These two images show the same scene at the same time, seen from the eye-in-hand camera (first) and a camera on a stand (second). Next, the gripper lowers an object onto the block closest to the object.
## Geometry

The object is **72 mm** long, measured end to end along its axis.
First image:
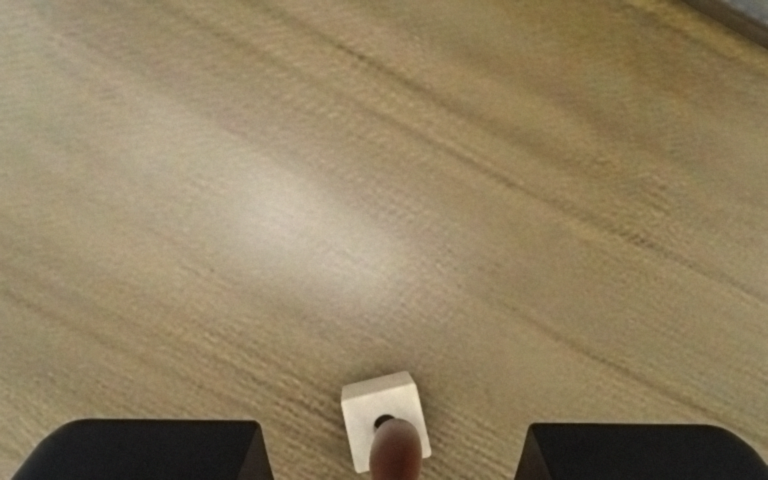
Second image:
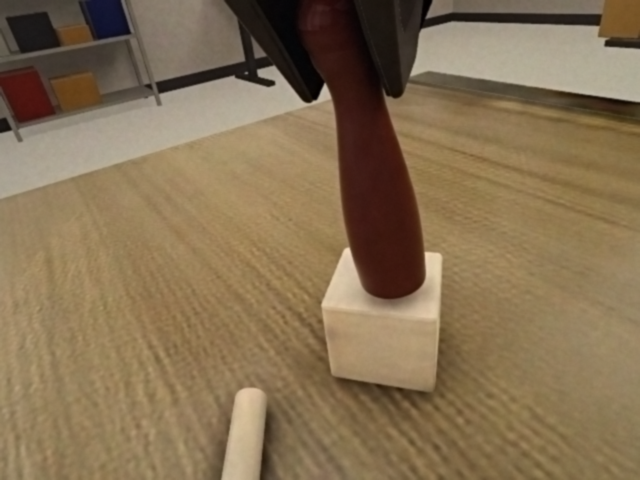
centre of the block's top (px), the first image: (386, 428)
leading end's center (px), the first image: (397, 440)
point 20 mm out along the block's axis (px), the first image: (390, 445)
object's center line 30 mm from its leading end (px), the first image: (397, 473)
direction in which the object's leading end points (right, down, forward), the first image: [0.03, 0.01, 1.00]
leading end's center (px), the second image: (392, 278)
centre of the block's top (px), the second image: (384, 277)
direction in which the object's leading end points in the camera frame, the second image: [0.22, 0.82, 0.53]
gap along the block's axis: 3 mm
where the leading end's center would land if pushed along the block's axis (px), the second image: (393, 287)
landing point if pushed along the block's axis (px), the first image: (396, 438)
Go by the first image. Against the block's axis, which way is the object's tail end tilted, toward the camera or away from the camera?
away
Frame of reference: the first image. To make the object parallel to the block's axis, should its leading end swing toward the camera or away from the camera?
away
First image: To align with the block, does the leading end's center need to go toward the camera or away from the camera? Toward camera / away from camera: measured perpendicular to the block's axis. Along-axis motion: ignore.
toward
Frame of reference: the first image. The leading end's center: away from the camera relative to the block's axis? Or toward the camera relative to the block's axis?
away
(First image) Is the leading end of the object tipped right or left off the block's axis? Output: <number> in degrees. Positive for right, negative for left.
6
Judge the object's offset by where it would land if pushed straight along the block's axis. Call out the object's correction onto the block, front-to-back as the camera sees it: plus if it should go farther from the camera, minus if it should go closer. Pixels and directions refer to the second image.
+5 mm
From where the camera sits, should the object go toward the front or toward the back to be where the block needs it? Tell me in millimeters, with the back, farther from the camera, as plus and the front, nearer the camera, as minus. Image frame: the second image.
+5 mm
